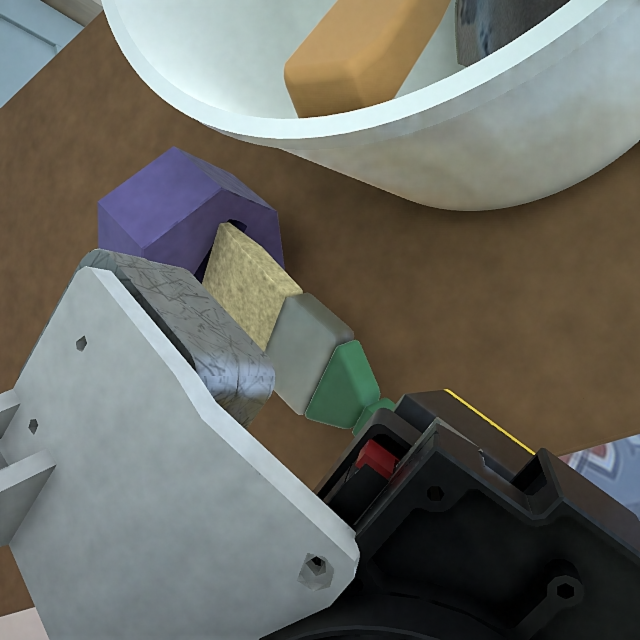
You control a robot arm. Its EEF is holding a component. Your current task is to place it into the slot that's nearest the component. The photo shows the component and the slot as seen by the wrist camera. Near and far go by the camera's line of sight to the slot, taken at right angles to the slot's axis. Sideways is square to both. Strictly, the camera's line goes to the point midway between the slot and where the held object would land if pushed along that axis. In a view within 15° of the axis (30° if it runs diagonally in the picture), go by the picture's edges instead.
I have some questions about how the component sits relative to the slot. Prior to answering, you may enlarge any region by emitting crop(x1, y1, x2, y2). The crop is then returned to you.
crop(110, 120, 440, 450)
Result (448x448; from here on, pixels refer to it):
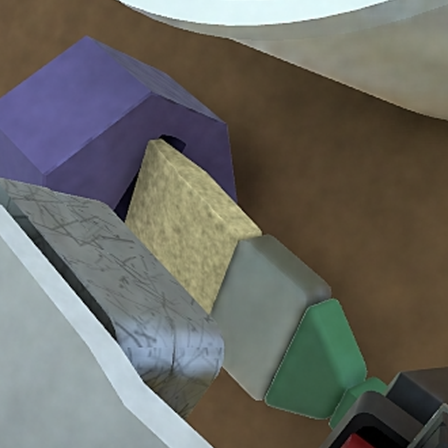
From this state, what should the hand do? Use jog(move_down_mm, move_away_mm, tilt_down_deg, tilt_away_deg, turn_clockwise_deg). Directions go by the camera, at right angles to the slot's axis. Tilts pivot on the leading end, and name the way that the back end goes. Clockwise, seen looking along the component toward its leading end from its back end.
jog(0.0, 0.6, 1, 0, 20)
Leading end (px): (137, 198)
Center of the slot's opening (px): (137, 198)
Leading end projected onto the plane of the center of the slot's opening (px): (136, 197)
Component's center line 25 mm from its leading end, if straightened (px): (185, 245)
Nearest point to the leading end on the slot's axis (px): (138, 199)
